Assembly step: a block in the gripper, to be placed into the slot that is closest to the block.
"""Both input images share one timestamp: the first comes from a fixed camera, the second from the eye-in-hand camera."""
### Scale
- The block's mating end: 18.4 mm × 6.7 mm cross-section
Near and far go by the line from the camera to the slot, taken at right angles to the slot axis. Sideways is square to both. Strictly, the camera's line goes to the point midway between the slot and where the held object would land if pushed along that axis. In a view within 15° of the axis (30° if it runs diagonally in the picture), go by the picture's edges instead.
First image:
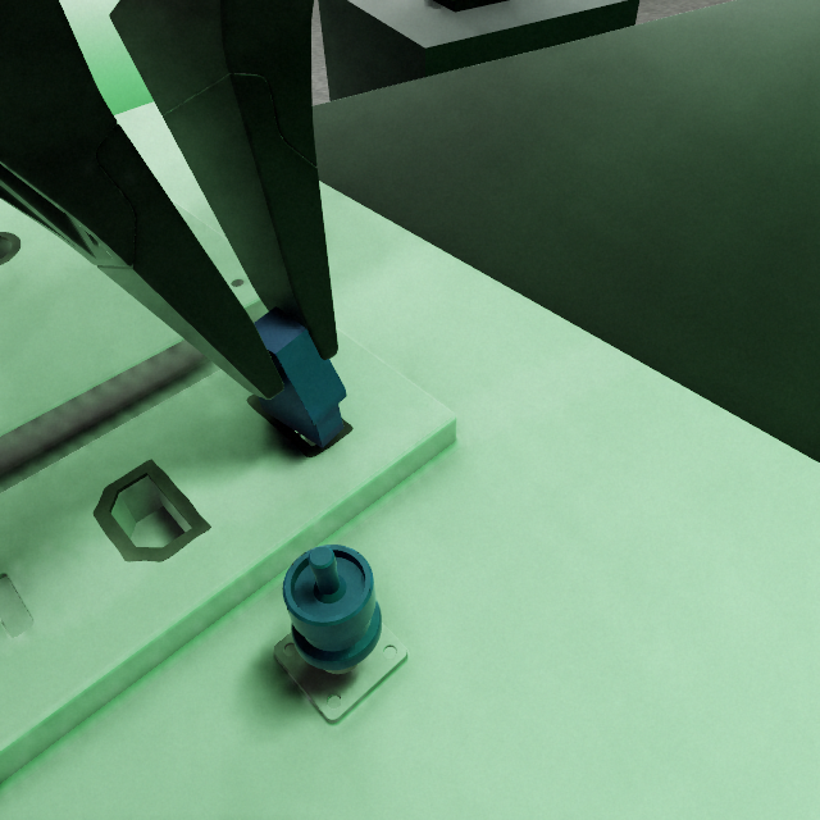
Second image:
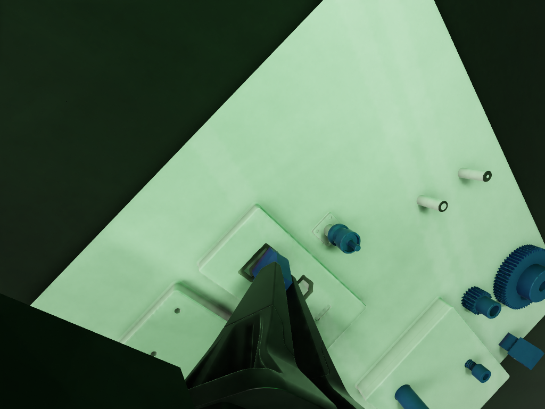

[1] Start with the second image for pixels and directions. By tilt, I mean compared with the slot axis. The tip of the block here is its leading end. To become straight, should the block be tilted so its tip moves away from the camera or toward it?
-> It should be tilted so its tip moves away from the camera.
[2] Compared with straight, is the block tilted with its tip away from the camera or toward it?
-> It's tilted with its tip toward the camera.
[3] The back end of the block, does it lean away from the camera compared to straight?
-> Yes
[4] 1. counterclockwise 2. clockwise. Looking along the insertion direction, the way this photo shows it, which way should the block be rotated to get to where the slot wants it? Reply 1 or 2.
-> 2
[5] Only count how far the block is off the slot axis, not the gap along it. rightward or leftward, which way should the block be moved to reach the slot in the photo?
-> leftward
